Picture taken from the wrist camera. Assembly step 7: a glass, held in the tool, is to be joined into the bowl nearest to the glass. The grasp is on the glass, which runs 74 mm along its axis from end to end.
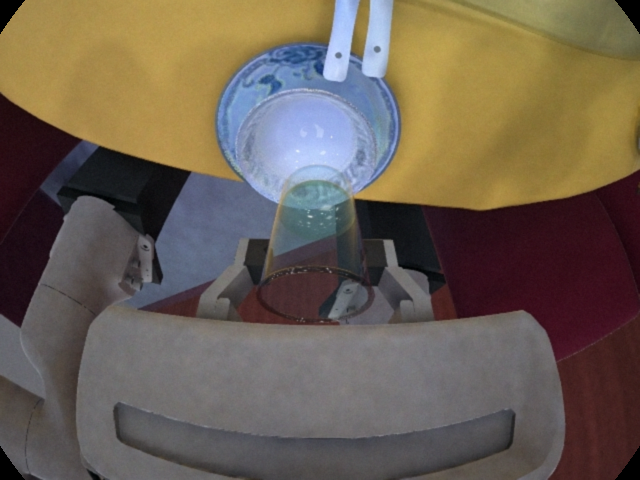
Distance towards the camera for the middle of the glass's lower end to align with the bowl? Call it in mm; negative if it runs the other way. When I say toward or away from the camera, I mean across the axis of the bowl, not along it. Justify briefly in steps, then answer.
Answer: Leading end at (317, 190), bowl at (305, 157)
Gap along the axis ≈ 53.4 mm
Pushed straight in, it lands at (318, 146)
Its miss has a component of 12.5 px closer to the camera
Scale that way ≈ 1.08 px/mm
Offset = 12.5 / 1.08 = 11.6 mm
Answer: -11.6

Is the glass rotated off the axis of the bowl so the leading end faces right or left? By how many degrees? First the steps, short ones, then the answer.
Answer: Leading end at (317, 190)
50 mm back along its center line: (315, 258)
If it were straight, that would be at (316, 258)
The difference has a component of 0.9 px left
At about 2.1 px/mm, that's 0.9 / 2.1 = 0.4 mm
Its back end leans asin(0.4 / 50) = 0° that way
Answer: 0°

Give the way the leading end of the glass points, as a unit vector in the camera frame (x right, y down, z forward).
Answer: [0.01, -0.77, 0.64]
